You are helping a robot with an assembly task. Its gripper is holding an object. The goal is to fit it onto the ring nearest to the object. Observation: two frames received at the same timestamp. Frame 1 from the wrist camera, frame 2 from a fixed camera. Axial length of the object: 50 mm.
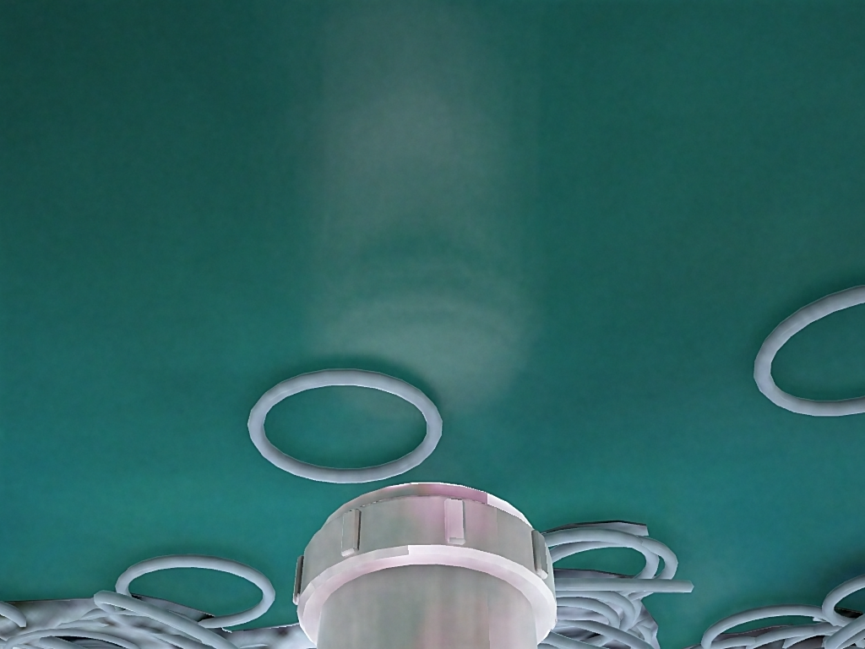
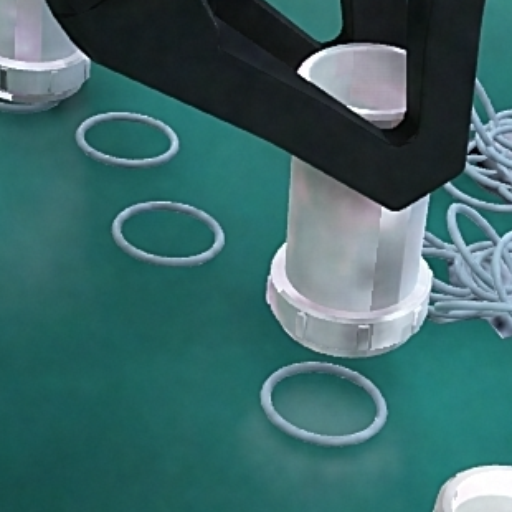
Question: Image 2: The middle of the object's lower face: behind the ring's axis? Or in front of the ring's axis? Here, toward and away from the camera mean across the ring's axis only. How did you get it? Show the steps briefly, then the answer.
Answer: Image 2: leading end at (346, 315), ring at (324, 399)
Image 1: leading end at (427, 544), ring at (345, 435)
Let g be the gap along the axis, d the offset away from image 2's camera, and s the offset to the right in image 2
s ≈ 0.9 mm
In image 2 it looks 16.6 mm out along the axis: 0.79 g + 0.61 d = 16.6
In image 1 it looks 10.3 mm across the axis (right is positive): 0.92 d - 0.39 s = 10.3
Solving: g = 12.1 mm, d = 11.6 mm
=> Behind

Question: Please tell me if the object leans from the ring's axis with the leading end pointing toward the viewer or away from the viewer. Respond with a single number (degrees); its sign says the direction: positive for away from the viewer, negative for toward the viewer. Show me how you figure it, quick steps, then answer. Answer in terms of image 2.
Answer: If it were straight, the object would be seen about 56° from end-on
It's seen about 52° from end-on
Its tail end leans 56 - 52 = 4° toward the viewer, so its leading end points away from the viewer
=> 4

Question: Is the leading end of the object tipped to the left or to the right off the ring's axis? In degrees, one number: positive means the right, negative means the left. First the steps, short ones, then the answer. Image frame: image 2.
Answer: Leading end at (346, 315)
50 mm back along its center line: (370, 79)
If it were straight, that would be at (397, 73)
The difference has a component of 24.5 px to the left
At about 5.97 px/mm, that's 24.5 / 5.97 = 4.1 mm
Its tail end leans asin(4.1 / 50) = 5° that way, so its leading end points to the right
=> 5

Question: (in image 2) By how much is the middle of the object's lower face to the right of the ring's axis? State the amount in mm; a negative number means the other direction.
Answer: 0.9
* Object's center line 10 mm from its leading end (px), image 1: (427, 618)
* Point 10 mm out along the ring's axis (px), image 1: (343, 506)
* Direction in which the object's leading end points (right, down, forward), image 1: [0.00, -0.70, 0.71]
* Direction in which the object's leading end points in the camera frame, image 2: [-0.04, 0.73, 0.68]
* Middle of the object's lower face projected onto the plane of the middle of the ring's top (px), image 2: (336, 365)
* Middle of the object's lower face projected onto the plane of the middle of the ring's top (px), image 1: (424, 459)

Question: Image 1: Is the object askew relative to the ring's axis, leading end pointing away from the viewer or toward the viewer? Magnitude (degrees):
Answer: Away, 6 degrees

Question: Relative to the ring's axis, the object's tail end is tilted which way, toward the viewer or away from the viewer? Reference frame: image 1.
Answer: Toward
